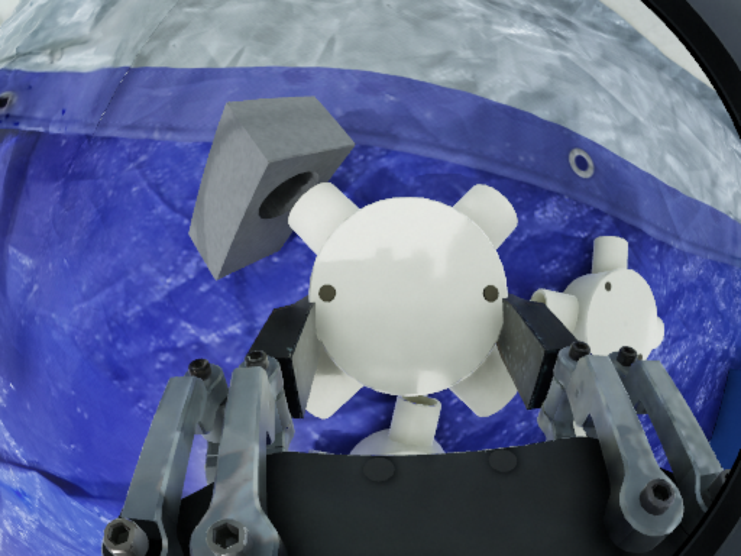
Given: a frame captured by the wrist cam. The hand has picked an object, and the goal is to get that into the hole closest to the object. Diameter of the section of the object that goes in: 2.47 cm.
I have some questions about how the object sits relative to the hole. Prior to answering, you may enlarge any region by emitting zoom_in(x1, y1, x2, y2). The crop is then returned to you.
zoom_in(170, 90, 530, 450)
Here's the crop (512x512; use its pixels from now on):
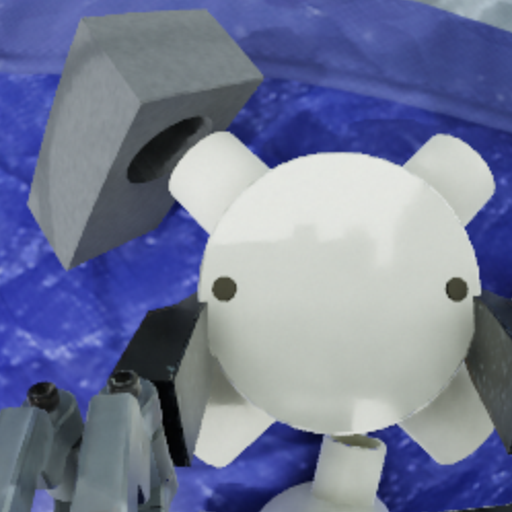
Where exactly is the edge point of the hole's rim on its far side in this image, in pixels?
(181, 164)
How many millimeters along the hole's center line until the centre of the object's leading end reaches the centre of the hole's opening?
8 mm
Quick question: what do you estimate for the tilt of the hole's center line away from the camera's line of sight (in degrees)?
68°
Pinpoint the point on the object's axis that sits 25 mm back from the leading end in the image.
(259, 221)
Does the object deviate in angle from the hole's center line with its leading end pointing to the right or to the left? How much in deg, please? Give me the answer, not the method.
Left, 8°
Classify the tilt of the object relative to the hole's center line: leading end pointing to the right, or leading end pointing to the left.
Left
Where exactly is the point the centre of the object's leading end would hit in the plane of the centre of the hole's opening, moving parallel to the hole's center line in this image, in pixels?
(185, 142)
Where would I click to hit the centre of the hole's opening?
(170, 151)
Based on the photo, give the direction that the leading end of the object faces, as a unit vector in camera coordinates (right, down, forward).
[-0.70, -0.70, 0.12]
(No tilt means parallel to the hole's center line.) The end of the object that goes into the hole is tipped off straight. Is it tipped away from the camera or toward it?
away
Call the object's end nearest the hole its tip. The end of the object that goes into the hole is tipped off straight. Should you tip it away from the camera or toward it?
toward
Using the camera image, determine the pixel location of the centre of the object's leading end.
(200, 162)
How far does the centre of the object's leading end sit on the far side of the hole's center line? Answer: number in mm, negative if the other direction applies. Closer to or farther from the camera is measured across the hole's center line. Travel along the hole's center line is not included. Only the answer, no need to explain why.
2
